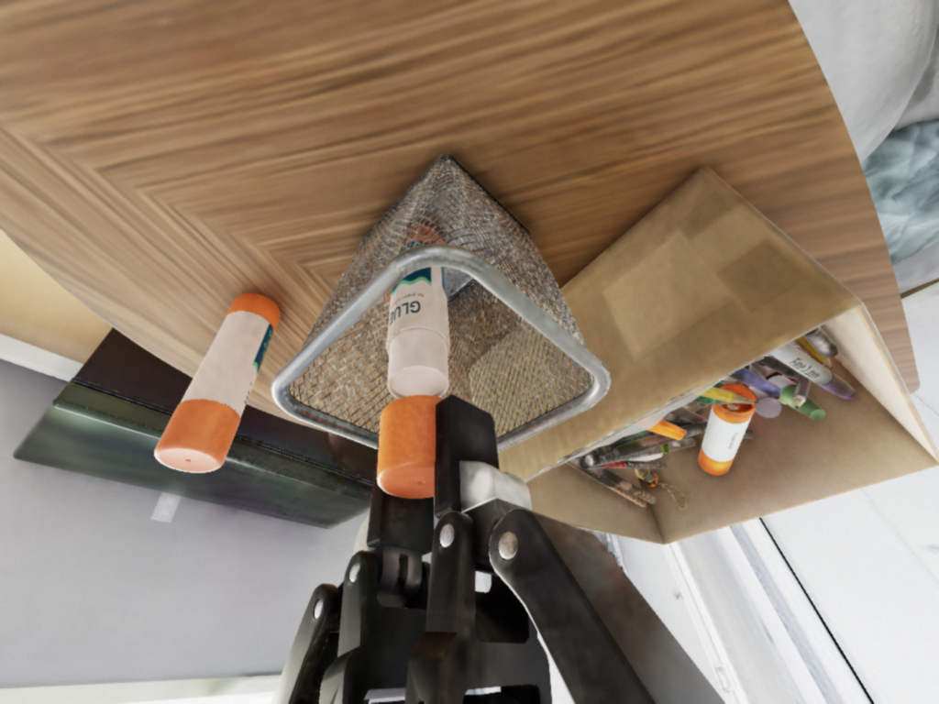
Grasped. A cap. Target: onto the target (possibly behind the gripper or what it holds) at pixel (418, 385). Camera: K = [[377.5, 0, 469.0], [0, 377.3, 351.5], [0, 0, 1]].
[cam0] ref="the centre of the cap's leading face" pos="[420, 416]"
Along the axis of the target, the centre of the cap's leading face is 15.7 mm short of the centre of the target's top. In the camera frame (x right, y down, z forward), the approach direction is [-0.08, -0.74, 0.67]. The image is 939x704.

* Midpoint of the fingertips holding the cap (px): [434, 427]
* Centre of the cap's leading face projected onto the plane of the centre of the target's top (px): [420, 382]

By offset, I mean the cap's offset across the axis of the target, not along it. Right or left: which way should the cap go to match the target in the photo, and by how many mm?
Left, 0.8 mm

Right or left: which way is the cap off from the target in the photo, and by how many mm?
Right, 0.8 mm
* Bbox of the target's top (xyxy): [387, 365, 448, 403]
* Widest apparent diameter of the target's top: 61 px
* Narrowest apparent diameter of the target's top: 37 px

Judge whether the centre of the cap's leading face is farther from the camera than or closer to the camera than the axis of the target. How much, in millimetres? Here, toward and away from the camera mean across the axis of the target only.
Closer, 2.2 mm

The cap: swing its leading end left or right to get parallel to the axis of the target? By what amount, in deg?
Right, 0.9°
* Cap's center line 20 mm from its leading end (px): [420, 469]
